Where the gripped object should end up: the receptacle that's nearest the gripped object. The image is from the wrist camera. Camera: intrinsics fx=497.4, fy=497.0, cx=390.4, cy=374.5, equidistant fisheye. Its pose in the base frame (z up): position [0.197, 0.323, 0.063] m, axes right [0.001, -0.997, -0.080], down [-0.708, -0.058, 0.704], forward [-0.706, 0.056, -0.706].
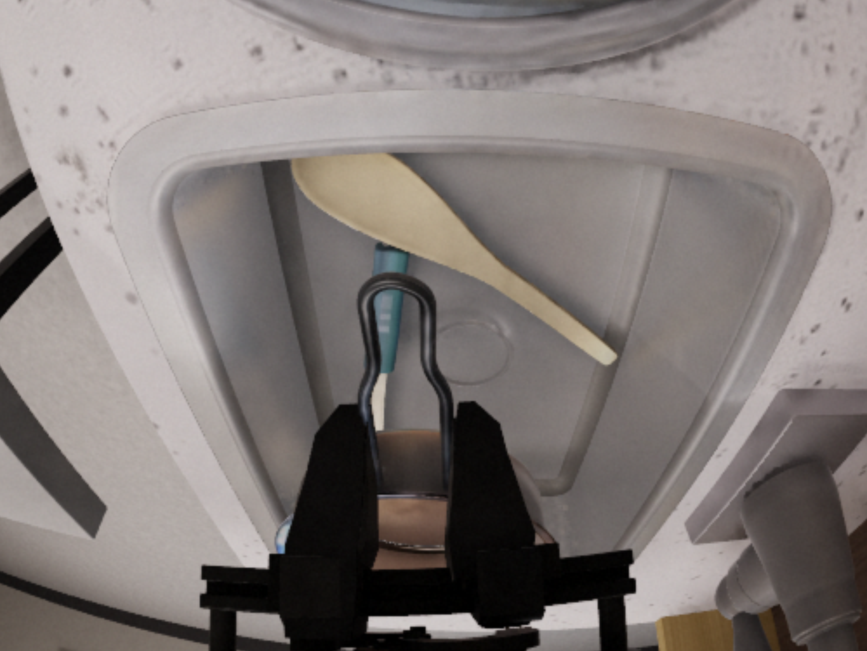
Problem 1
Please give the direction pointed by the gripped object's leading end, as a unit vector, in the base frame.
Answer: [0.00, -0.01, -1.00]
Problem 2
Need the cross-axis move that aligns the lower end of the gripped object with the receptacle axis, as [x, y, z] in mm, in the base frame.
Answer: [8.8, -17.3, 0.0]
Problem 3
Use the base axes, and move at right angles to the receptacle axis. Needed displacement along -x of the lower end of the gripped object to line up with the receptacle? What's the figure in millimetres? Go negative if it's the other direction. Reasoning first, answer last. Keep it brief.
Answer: Move right ≈ 18.0 mm, along [0.08, -1.00, 0.00]
Move farther from the camera ≈ -7.4 mm, along [-1.00, -0.08, 0.00]
x: 18.0 × 0.08 + -7.4 × -1.0 = 8.8 mm
=> -8.8
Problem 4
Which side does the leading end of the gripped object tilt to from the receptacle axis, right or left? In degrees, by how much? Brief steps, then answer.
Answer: Leading end at [420, 497]
20 mm back along its center line: [417, 544]
If it were straight, that would be at [417, 544]
The difference has a component of 0.4 px left
At about 2.81 px/mm, that's 0.4 / 2.81 = 0.1 mm
Its tail end leans asin(0.1 / 20) = 0° that way
=> 0°
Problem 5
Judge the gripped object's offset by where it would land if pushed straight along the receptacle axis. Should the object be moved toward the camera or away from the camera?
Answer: toward the camera
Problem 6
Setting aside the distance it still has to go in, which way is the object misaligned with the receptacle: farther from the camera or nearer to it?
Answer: Farther
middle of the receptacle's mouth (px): [468, 486]
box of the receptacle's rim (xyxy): [138, 172, 814, 595]
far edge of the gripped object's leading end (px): [422, 546]
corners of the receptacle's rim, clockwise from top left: [138, 172], [814, 190], [589, 595], [313, 589]
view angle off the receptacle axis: 58°
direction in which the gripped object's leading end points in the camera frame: [0.09, -0.70, 0.71]
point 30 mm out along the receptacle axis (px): [469, 560]
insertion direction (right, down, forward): [0.08, -0.70, 0.71]
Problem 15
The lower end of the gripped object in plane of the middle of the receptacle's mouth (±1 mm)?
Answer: yes
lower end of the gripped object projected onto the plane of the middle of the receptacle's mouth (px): [420, 495]
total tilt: 0°
